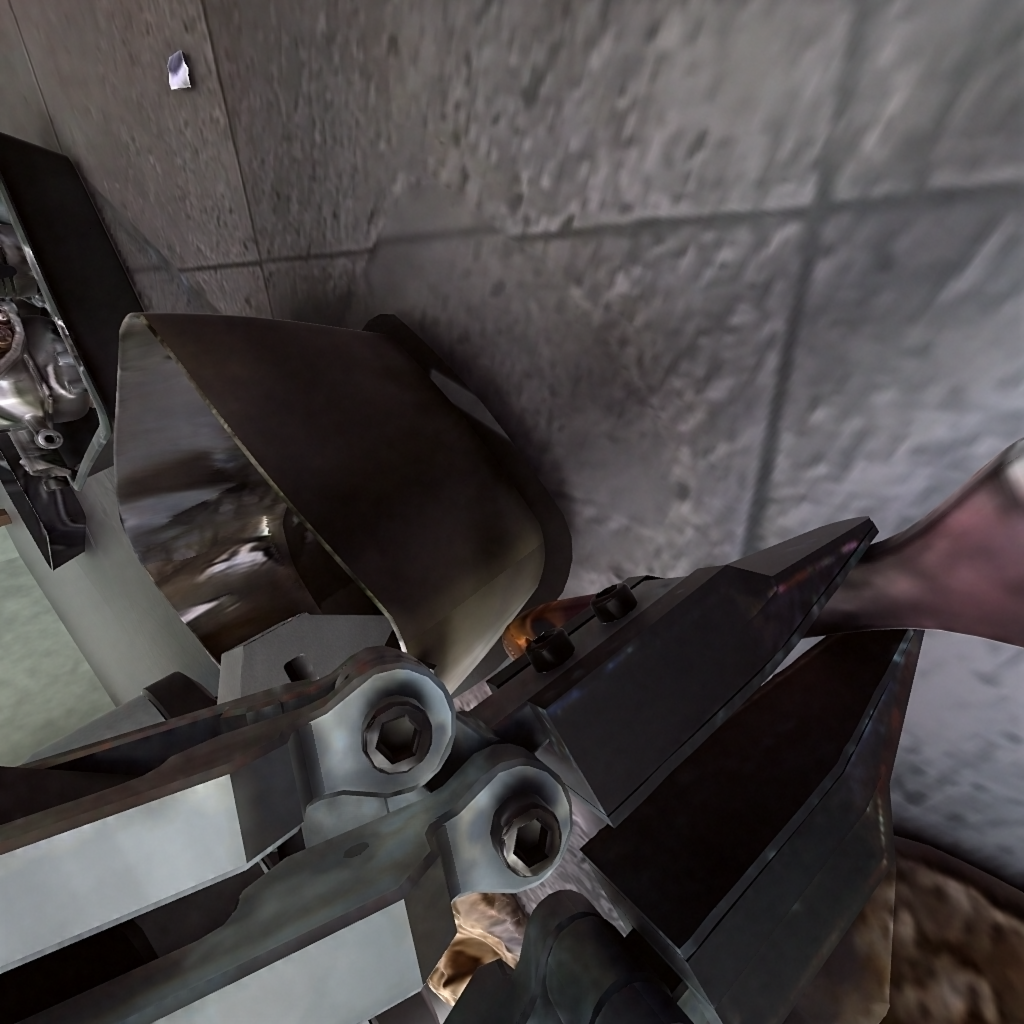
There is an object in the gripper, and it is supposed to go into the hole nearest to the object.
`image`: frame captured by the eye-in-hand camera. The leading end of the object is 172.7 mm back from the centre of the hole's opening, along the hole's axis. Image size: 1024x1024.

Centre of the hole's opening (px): (303, 677)
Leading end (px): (512, 644)
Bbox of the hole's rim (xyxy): [282, 651, 324, 703]
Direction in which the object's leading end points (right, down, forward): [-0.54, 0.30, 0.78]
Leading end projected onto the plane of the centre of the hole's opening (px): (309, 676)
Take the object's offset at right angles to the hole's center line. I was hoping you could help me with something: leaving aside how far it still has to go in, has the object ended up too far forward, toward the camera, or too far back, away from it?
back
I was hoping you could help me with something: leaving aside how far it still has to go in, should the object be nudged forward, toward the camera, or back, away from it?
forward
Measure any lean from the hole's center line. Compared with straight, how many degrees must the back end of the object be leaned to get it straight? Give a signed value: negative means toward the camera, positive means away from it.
+7°
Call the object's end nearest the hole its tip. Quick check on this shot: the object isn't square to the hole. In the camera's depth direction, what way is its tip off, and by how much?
Away from the camera, 7°
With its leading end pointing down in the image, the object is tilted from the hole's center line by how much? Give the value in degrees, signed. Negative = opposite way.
0
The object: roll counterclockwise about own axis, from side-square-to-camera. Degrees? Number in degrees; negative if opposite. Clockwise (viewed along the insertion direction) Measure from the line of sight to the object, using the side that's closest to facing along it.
+26
